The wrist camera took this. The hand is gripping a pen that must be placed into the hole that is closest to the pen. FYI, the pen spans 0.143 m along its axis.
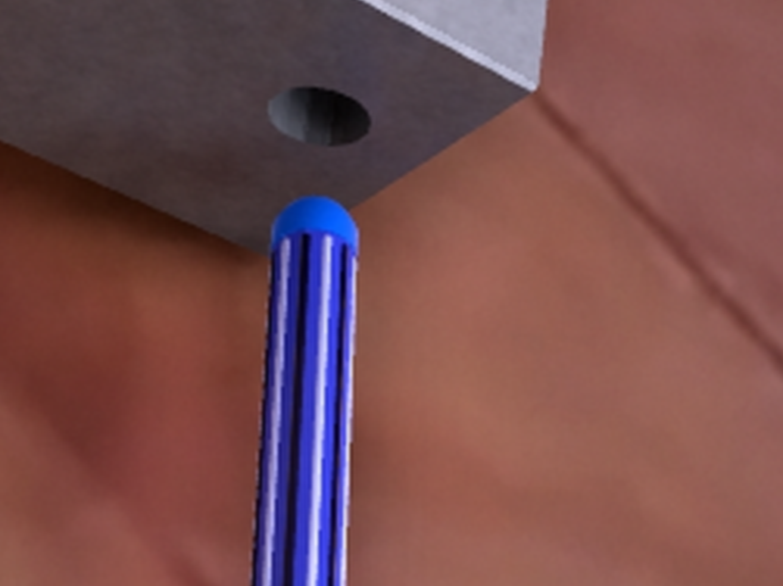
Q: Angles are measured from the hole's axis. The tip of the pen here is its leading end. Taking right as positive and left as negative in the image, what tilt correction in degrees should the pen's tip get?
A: 4°
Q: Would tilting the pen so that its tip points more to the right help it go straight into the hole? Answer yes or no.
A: yes
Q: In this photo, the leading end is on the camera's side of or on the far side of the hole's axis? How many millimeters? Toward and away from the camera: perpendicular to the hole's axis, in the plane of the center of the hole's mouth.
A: 4 mm to the far side
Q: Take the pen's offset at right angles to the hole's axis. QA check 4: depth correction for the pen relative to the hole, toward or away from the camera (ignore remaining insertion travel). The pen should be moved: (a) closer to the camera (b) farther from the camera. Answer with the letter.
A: a
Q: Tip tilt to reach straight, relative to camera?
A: 12° toward the camera.
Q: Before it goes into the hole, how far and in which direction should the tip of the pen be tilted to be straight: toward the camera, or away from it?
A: 12° toward the camera
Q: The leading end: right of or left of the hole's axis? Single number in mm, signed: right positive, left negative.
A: 1
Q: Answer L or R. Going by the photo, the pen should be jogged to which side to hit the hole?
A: L
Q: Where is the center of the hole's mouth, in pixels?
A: (319, 117)
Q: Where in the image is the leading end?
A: (315, 217)
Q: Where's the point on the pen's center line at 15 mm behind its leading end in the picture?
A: (307, 370)
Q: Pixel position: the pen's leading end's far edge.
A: (312, 245)
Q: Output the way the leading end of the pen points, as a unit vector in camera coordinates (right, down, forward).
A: [0.01, -0.89, 0.46]
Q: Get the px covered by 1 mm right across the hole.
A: 12.8
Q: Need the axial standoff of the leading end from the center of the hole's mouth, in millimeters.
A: 6
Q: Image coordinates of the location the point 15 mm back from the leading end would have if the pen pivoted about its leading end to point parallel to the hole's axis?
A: (291, 389)
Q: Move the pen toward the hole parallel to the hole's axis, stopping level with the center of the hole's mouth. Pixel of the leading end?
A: (325, 147)
